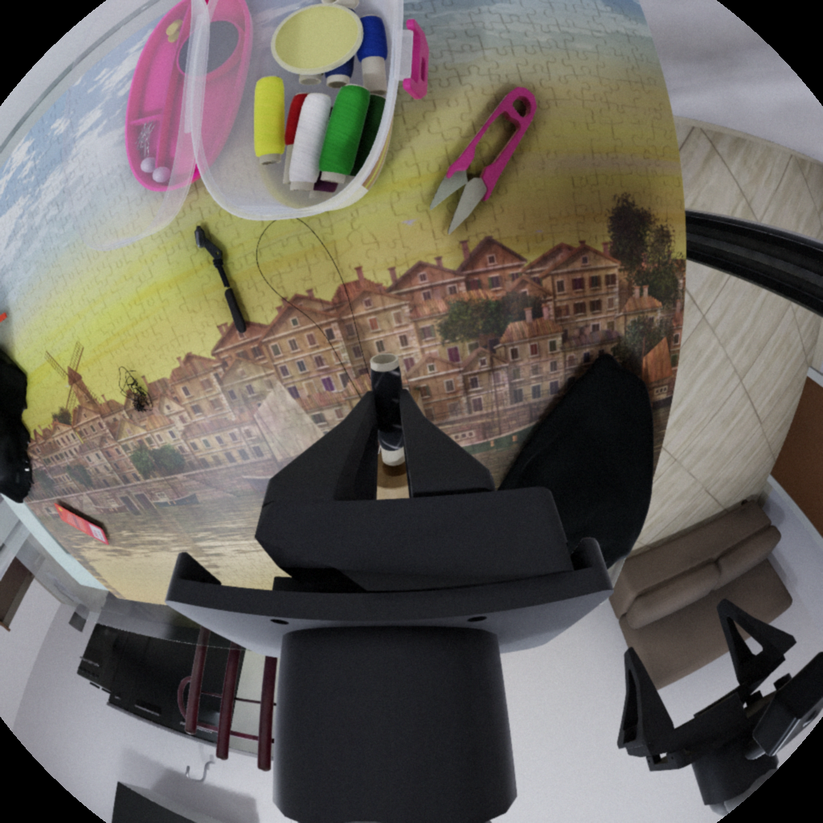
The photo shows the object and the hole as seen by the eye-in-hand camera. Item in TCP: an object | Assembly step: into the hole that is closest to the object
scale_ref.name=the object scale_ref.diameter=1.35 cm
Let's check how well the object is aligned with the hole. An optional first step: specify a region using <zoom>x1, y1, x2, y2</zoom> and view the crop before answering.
<zoom>330, 350, 460, 480</zoom>
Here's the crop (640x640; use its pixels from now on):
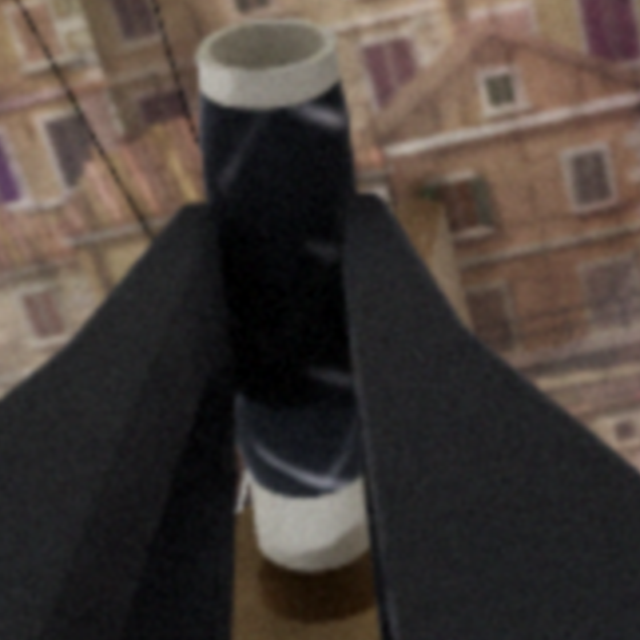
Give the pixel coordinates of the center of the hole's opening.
[333, 568]
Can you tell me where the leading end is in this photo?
[316, 532]
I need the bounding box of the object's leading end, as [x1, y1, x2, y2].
[258, 496, 374, 570]
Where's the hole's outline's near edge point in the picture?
[349, 617]
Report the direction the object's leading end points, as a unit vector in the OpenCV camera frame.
[0.05, 0.85, 0.53]
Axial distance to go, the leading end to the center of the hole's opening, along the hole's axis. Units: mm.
3.4 mm
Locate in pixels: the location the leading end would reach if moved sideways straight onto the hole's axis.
[325, 542]
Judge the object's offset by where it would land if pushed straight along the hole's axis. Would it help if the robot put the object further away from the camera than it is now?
No
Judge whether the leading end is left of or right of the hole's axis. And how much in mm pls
0.5 mm left
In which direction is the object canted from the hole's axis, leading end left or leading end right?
Left
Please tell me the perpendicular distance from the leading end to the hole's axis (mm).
2.0
